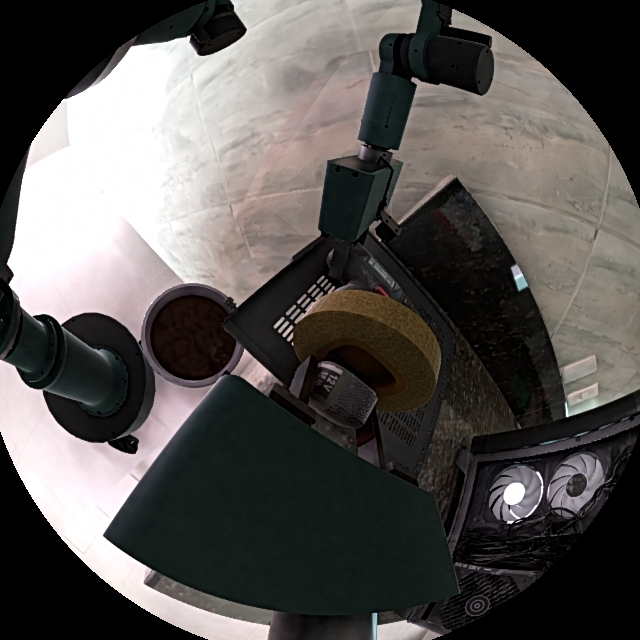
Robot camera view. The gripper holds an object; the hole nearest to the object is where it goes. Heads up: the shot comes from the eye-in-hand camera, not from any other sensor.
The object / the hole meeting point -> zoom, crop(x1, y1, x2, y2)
crop(280, 290, 450, 460)
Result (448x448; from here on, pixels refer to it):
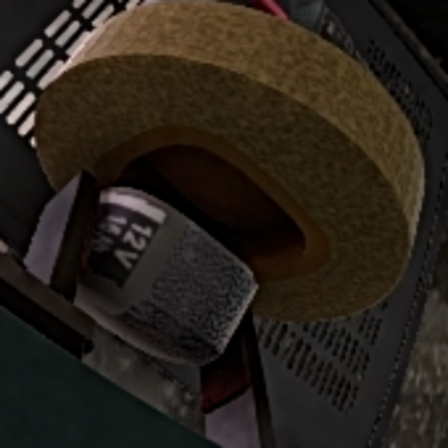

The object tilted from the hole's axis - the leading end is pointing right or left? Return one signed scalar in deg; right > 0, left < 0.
3

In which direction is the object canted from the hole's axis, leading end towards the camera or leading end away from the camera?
Towards

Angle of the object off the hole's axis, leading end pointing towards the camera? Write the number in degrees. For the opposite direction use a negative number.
11
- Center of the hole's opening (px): [206, 216]
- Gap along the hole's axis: 9 mm
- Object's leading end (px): [171, 239]

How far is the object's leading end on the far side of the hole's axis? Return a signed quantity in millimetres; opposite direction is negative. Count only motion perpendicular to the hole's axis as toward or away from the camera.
6
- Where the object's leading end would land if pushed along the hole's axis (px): [183, 216]
